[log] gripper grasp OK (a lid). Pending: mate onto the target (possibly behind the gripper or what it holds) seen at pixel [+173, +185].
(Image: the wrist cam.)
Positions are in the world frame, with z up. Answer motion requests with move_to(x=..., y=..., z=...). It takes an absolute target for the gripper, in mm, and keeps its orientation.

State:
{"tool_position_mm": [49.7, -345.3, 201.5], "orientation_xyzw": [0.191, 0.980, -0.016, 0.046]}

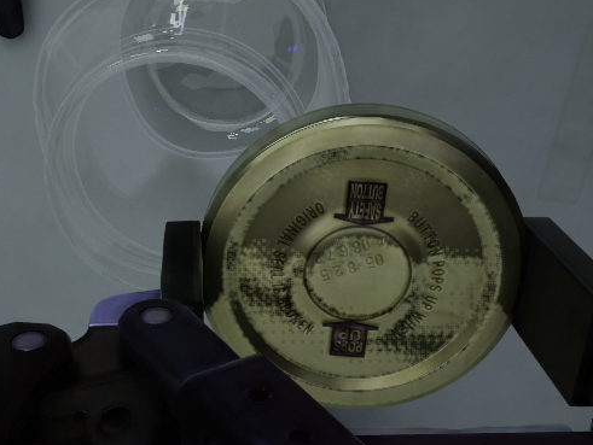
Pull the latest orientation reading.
[0.191, 0.980, -0.016, 0.046]
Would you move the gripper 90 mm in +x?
move_to(x=139.7, y=-345.3, z=201.5)
